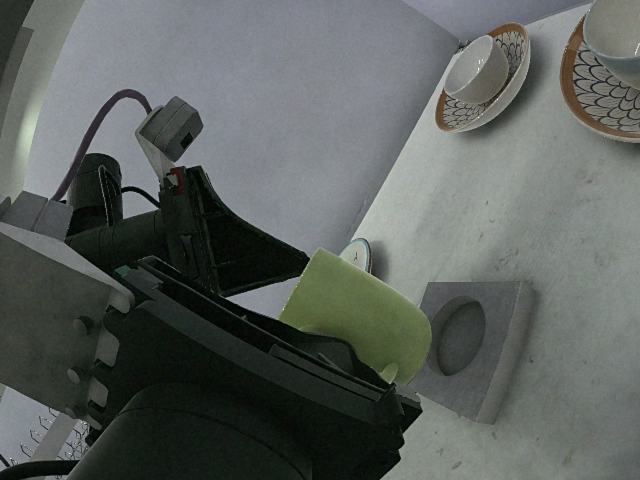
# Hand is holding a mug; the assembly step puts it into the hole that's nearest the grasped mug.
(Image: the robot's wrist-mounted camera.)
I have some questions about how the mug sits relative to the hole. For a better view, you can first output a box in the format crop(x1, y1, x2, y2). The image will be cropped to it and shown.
crop(280, 140, 620, 480)
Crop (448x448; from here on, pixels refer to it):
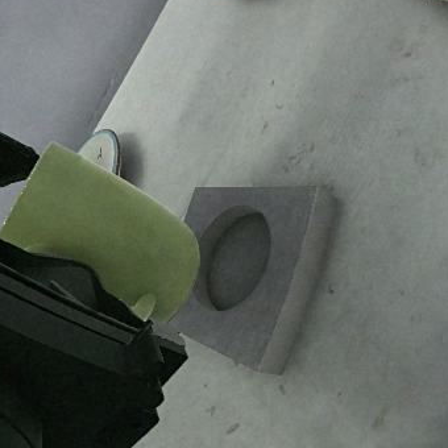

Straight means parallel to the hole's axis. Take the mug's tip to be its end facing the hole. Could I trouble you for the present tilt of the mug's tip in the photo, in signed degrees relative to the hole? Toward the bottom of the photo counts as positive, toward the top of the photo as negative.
+5.3°

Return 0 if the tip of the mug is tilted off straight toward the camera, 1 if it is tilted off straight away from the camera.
0

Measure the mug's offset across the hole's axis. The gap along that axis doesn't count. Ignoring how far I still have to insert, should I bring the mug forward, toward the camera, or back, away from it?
I should bring it back.

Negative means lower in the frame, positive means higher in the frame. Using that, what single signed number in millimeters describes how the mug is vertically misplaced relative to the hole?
-29 mm

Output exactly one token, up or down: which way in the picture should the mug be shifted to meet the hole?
up

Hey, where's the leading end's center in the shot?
[172, 286]

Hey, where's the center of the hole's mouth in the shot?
[227, 257]

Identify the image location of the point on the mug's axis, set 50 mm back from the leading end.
[98, 249]

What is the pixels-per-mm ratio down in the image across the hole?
1.5

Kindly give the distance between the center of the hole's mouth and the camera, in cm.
28.3 cm

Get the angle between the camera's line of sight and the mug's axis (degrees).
67.9°

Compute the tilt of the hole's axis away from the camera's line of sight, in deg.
48.1°

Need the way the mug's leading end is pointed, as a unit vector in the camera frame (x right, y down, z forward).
[0.88, 0.48, -0.05]

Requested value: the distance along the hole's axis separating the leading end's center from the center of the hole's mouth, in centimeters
4.2 cm

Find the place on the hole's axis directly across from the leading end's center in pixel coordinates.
[181, 237]

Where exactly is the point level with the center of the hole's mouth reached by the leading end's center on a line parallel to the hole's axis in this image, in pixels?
[221, 302]
